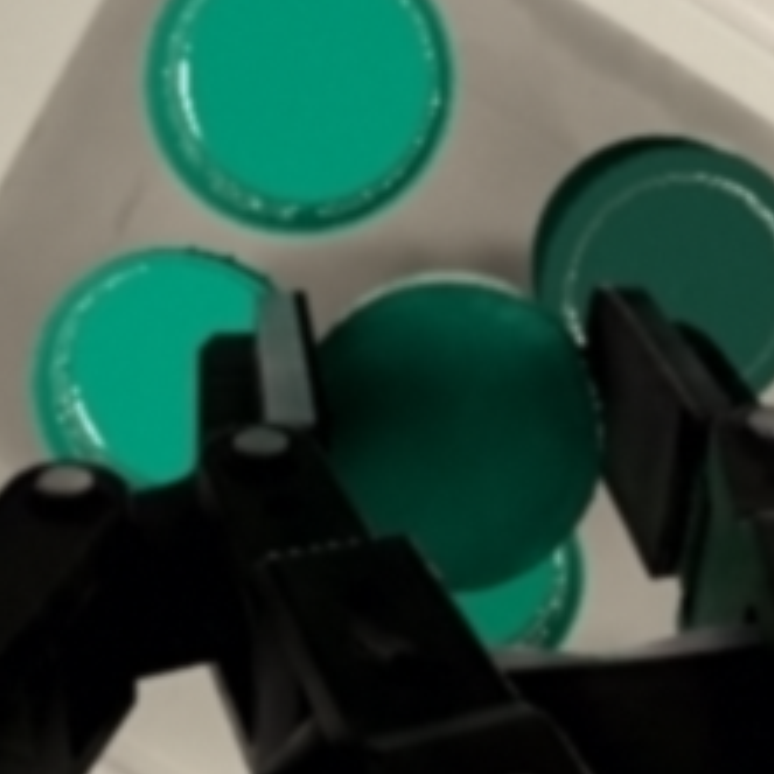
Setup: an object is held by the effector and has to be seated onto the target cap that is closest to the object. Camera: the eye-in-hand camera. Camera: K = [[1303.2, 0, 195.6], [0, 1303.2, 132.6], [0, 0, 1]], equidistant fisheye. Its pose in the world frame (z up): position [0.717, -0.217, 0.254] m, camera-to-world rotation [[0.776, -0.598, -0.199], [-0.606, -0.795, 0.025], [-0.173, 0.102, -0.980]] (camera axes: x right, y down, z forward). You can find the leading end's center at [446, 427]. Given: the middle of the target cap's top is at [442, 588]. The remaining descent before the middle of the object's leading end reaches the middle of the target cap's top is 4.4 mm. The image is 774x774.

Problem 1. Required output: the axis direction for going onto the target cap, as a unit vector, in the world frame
[0.00, 0.00, -1.00]

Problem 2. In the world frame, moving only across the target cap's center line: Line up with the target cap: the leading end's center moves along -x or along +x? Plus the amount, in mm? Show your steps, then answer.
Move right ≈ -1.0 mm, along [0.83, -0.56, 0.00]
Move to the far side ≈ 25.9 mm, along [-0.56, -0.83, 0.00]
x: -1.0 × 0.83 + 25.9 × -0.56 = -15.3 mm
Answer: 15.3 mm -x

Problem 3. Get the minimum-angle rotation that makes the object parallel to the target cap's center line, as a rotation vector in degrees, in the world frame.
[7, -4, 0]

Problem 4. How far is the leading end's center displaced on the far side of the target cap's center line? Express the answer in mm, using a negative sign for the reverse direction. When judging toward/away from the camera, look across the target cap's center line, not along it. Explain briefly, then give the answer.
Leading end at [446, 427], target cap at [442, 588]
Gap along the axis ≈ 4.4 mm
Pushed straight on, it lands at [446, 417]
Its miss has a component of 171.0 px to the near side
Scale that way ≈ 6.6 px/mm
Offset = 171.0 / 6.6 = 25.9 mm
Answer: -25.9

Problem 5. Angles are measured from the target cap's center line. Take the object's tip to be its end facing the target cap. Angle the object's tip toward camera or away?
toward

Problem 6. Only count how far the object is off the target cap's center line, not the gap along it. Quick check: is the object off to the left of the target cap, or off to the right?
It's off to the right.

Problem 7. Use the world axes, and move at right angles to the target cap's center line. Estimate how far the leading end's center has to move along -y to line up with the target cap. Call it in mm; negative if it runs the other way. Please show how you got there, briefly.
Move right ≈ -1.0 mm, along [0.83, -0.56, 0.00]
Move to the far side ≈ 25.9 mm, along [-0.56, -0.83, 0.00]
y: -1.0 × -0.56 + 25.9 × -0.83 = -20.9 mm
Answer: +20.9

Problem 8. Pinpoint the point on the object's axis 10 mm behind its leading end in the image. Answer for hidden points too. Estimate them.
[445, 442]

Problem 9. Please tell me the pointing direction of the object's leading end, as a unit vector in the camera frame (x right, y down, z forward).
[0.20, 0.04, 0.98]

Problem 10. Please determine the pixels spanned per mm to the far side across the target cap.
6.2

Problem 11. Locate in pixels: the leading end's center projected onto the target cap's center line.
[442, 602]

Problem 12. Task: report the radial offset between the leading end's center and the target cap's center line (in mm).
25.9
